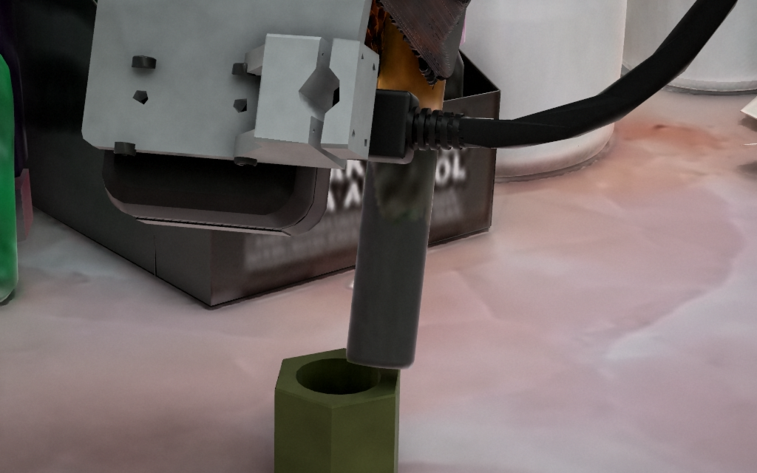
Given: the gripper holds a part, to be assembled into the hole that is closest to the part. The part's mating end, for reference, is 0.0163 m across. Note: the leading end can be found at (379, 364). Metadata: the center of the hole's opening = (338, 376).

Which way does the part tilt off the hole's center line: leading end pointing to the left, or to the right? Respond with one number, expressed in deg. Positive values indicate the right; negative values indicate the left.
-5
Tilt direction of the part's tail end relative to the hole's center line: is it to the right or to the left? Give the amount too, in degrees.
5° right
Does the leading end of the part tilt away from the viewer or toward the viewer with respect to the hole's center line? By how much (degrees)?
19° toward
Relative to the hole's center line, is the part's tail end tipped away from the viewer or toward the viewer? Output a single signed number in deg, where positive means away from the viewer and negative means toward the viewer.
19
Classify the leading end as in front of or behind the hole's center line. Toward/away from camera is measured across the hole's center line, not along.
in front
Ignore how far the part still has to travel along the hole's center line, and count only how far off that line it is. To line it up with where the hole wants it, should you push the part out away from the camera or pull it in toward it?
Push out
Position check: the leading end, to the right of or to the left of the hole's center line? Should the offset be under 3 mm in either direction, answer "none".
right
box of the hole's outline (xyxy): [295, 358, 380, 394]
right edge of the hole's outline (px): (381, 376)
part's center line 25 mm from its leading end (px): (391, 259)
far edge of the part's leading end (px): (378, 360)
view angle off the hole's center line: 65°
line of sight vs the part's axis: 84°
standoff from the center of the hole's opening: 4.8 mm
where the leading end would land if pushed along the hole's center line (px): (379, 382)
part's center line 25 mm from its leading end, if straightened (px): (381, 266)
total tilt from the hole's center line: 19°
